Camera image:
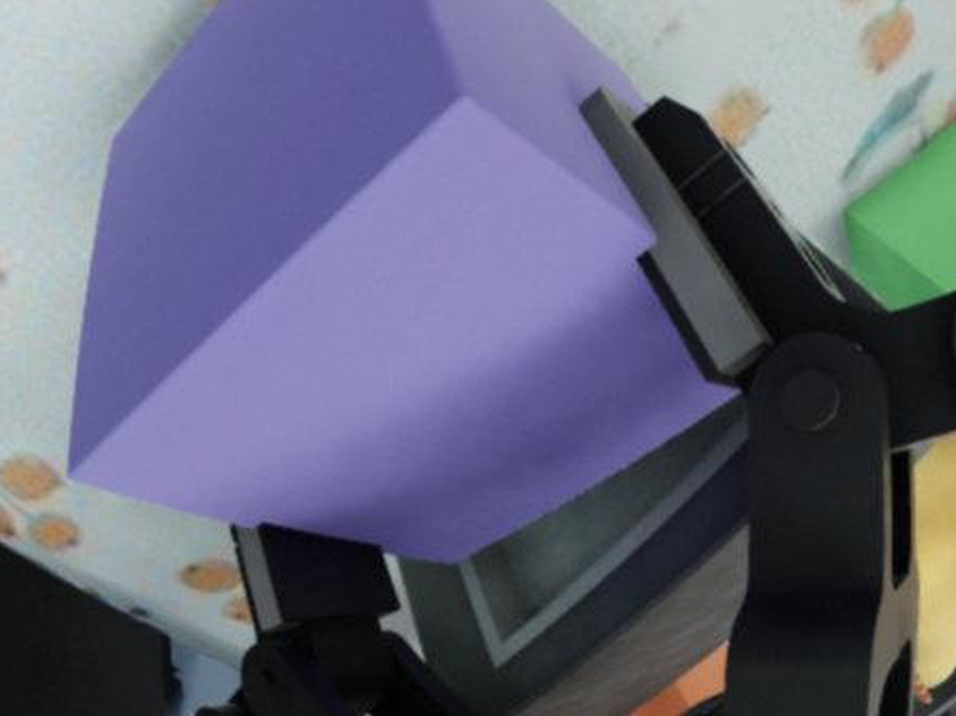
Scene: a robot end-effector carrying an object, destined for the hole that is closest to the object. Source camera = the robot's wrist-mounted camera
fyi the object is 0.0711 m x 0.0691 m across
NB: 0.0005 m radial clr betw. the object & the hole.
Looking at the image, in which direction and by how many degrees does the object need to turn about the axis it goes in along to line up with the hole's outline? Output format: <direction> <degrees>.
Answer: counterclockwise 12.2

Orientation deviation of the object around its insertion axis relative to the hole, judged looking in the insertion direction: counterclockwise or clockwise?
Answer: clockwise
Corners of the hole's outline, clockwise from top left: x=599, y=157, x=791, y=361, x=501, y=644, x=413, y=394

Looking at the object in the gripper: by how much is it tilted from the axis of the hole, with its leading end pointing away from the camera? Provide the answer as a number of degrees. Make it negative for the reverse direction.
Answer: 9.2

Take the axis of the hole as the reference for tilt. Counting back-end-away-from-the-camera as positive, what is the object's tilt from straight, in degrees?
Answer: -9.2 degrees

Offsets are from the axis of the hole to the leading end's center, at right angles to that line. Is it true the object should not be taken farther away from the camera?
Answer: No
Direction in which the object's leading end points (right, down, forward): [0.68, 0.44, 0.59]
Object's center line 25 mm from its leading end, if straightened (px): x=439, y=260
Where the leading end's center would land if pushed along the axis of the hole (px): x=588, y=328
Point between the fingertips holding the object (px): x=424, y=293
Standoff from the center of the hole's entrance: 1.06 cm
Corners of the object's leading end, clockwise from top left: x=388, y=281, x=627, y=74, x=802, y=349, x=452, y=565
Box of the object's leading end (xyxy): [388, 74, 802, 565]
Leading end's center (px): x=548, y=310
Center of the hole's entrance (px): x=558, y=386
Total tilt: 9.4°
